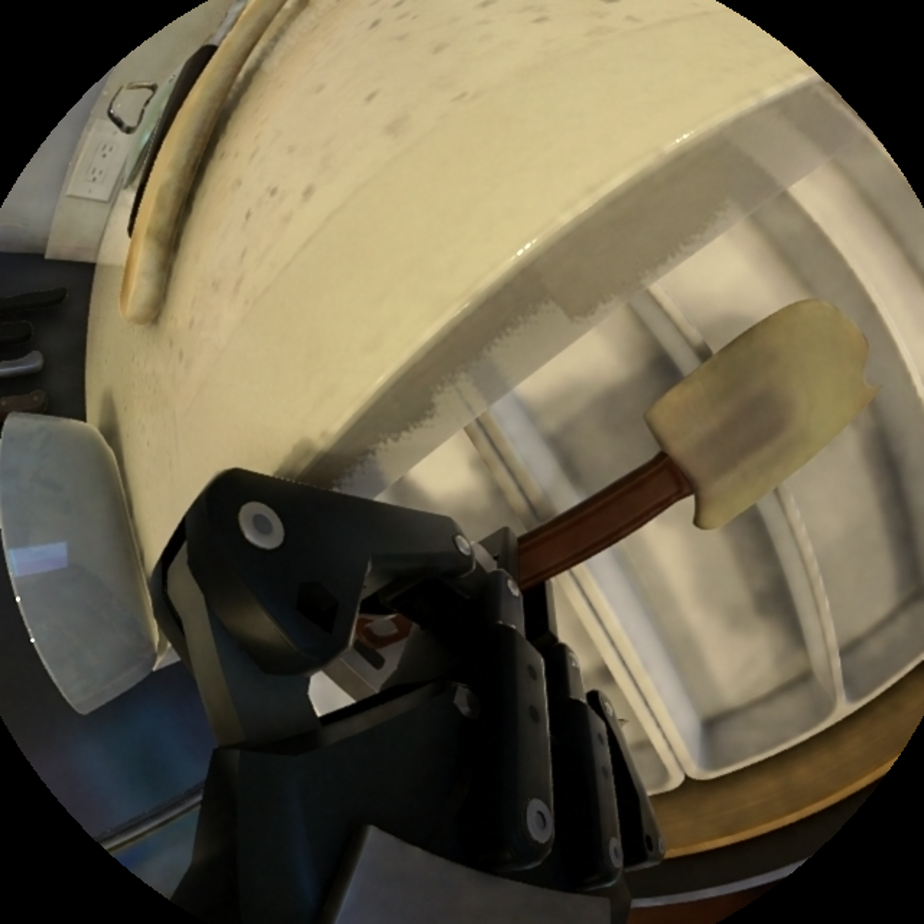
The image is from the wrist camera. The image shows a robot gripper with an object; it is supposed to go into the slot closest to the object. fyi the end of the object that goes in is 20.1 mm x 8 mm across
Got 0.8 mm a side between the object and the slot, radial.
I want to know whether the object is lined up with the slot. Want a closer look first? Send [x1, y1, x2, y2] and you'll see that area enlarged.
[280, 560, 430, 710]
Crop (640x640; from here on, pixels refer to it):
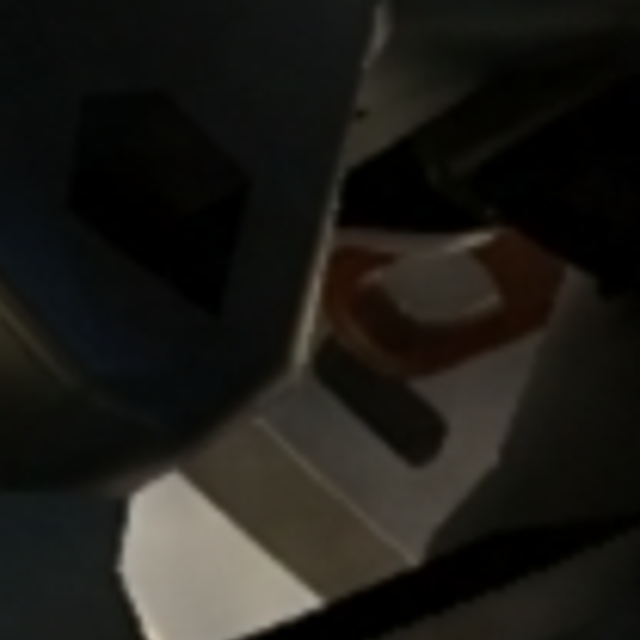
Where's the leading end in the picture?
x=350, y=321
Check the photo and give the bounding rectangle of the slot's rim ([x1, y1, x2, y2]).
[302, 316, 455, 479]
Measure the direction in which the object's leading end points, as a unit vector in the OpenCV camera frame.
[-0.72, 0.54, 0.43]
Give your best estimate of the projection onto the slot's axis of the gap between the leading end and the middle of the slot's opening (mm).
7.9
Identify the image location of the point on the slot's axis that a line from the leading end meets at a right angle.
x=416, y=387
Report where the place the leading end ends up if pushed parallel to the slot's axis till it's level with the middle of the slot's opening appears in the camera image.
x=316, y=335
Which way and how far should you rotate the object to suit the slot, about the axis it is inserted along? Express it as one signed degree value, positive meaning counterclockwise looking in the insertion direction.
+8°
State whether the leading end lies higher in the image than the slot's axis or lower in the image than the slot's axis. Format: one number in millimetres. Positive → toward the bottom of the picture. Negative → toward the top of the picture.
-10.5
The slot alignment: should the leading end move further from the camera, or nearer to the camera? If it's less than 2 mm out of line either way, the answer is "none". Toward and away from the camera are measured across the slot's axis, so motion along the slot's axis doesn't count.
Further
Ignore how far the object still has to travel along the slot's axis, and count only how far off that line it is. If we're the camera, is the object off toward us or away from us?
toward us
